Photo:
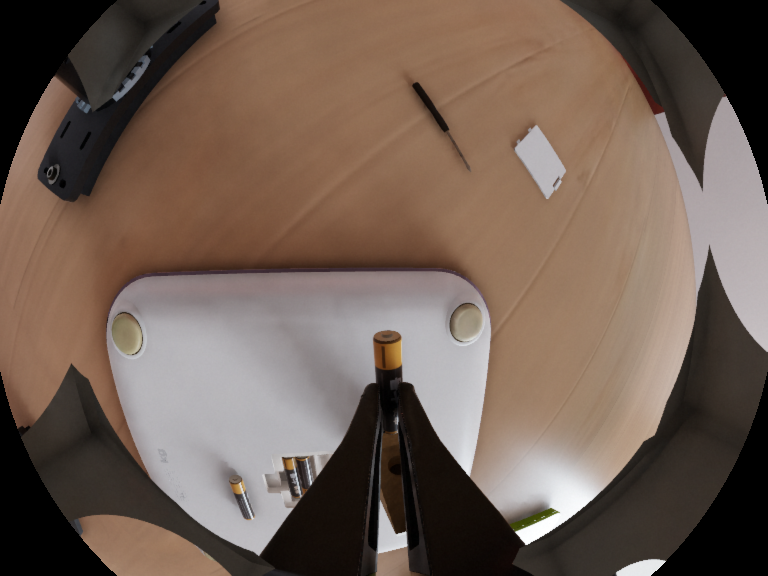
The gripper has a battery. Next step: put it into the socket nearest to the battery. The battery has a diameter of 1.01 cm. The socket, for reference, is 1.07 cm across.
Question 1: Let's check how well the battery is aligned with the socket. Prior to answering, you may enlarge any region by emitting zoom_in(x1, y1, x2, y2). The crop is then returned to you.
zoom_in(310, 320, 500, 510)
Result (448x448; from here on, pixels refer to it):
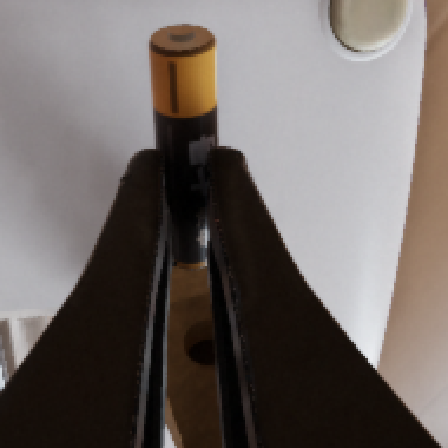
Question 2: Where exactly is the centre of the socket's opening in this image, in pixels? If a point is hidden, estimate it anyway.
[208, 342]
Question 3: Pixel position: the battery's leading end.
[192, 252]
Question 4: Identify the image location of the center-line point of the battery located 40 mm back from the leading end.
[182, 58]
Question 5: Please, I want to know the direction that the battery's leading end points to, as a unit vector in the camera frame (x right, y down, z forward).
[0.05, 0.97, 0.24]
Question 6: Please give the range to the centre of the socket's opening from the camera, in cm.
14.3 cm
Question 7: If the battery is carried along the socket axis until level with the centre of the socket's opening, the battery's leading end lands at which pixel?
[196, 307]
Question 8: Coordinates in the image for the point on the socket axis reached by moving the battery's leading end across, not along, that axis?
[206, 293]
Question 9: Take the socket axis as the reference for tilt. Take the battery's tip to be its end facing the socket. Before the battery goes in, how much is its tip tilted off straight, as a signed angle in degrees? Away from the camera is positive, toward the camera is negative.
-20.0°
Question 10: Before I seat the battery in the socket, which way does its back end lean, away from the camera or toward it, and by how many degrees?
Away from the camera, by 20.0 degrees.
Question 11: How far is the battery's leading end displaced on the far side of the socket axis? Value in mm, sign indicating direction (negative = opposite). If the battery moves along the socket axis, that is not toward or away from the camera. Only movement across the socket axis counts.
8.5
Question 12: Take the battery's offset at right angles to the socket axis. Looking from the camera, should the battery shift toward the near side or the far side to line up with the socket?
Near side
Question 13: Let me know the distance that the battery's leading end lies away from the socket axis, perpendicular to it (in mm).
8.7 mm
